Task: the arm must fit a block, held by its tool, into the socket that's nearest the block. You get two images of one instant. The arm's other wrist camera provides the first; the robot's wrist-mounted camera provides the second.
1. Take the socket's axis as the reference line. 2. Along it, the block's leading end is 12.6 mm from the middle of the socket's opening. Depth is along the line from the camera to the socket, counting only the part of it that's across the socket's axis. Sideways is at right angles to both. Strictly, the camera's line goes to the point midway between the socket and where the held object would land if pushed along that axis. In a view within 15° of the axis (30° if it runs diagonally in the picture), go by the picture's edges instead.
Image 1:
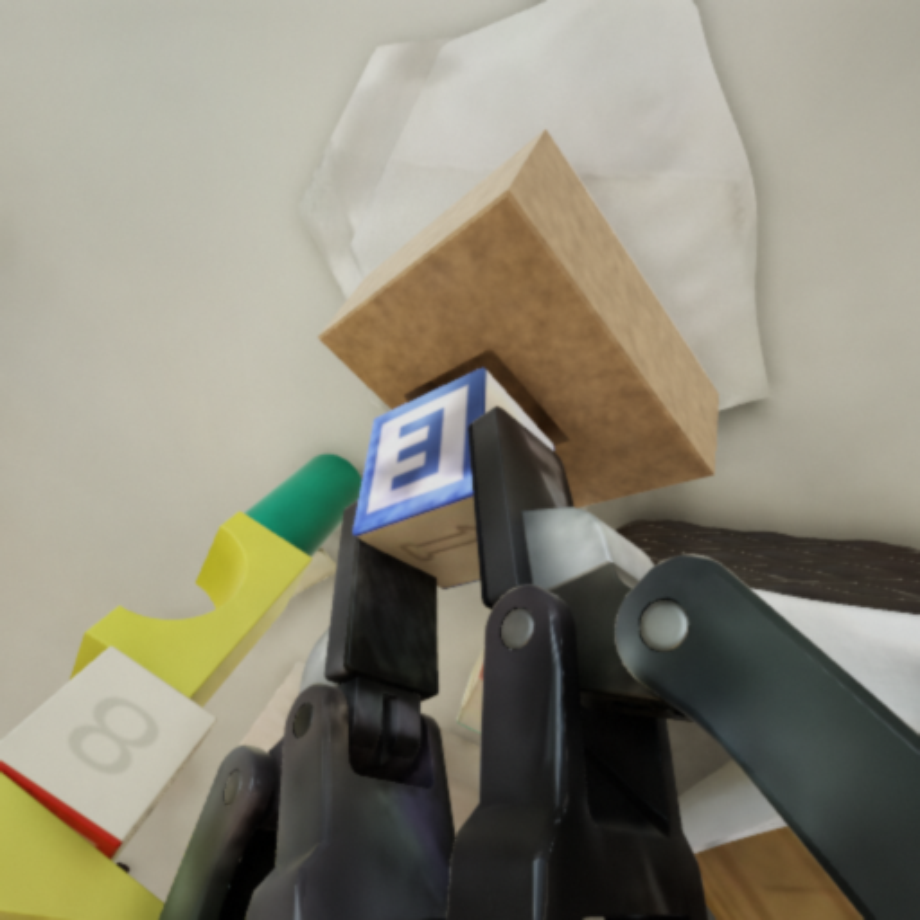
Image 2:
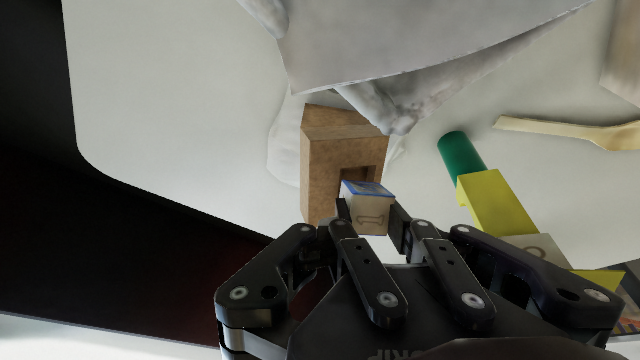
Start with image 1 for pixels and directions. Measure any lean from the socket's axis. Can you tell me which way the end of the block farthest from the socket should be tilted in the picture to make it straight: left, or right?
Left
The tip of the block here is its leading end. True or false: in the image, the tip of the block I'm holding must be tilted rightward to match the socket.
True
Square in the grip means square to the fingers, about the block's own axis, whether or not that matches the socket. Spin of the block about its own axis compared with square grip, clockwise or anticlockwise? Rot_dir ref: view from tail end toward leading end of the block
clockwise
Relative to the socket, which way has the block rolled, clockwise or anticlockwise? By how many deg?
8 deg clockwise
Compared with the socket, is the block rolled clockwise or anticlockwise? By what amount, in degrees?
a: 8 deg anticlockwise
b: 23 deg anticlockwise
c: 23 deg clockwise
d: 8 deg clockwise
d
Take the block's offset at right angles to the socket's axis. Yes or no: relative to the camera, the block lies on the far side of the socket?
No
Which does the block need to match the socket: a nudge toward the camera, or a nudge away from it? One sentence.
It needs a nudge away from the camera.
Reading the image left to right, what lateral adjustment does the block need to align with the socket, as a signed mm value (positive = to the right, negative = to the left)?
+2.8 mm
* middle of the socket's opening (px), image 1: [484, 417]
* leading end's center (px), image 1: [465, 431]
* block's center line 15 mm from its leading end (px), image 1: [462, 485]
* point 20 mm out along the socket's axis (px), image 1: [458, 476]
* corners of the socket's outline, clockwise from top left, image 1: [402, 395], [490, 348], [570, 440], [478, 471]
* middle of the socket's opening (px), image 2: [356, 183]
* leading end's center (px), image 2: [357, 199]
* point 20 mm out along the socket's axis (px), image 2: [367, 197]
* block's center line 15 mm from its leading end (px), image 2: [363, 206]
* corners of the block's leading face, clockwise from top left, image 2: [341, 179], [379, 182], [371, 217], [335, 215]
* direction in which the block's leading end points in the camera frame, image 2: [-0.14, -0.29, 0.95]
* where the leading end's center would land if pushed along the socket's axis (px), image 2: [350, 190]
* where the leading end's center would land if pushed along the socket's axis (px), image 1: [481, 395]
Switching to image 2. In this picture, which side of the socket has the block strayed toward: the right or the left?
It has strayed toward the left.
